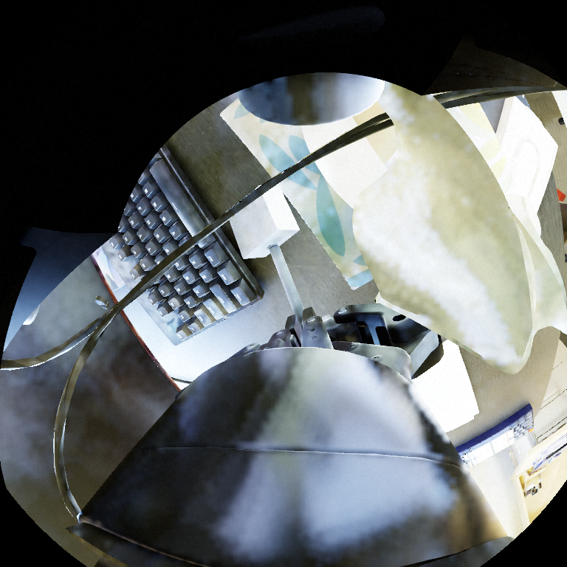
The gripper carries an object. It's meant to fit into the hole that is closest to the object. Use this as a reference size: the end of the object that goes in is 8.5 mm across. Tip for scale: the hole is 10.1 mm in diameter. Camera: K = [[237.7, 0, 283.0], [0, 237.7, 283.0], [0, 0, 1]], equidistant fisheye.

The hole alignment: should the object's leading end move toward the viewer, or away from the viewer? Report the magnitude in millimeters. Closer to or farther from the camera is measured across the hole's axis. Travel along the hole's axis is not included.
Hard to tell from this view: somewhere between 3.0 mm away and 14.0 mm away. A closer look or another angle would help.

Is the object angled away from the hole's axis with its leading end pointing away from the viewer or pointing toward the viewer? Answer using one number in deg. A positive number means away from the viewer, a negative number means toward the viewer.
-0.3
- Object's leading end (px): x=272, y=244
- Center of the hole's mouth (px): x=271, y=246
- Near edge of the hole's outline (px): x=270, y=244
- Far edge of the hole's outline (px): x=272, y=248
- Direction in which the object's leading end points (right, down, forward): [-0.36, -0.92, 0.17]
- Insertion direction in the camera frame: [-0.37, -0.91, 0.17]
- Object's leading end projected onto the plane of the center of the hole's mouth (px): x=272, y=242
